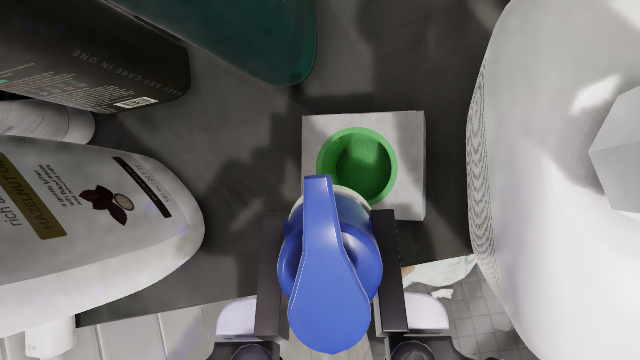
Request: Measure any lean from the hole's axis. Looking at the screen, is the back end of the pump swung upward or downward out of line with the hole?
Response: downward
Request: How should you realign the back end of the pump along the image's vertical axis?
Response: Tilt it up
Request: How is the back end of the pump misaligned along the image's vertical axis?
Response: Tilted down
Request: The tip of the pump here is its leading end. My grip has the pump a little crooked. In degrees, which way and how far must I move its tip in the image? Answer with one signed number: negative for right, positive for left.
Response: -14°
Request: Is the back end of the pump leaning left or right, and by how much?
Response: Right, 14°
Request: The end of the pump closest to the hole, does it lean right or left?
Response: It leans left.
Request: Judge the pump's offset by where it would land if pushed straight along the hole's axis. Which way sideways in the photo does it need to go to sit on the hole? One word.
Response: right
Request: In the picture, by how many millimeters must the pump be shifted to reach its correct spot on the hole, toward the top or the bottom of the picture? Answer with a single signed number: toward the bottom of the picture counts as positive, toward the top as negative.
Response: -23.6 mm
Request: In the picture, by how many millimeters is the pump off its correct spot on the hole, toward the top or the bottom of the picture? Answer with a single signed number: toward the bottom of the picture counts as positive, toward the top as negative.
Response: +23.6 mm
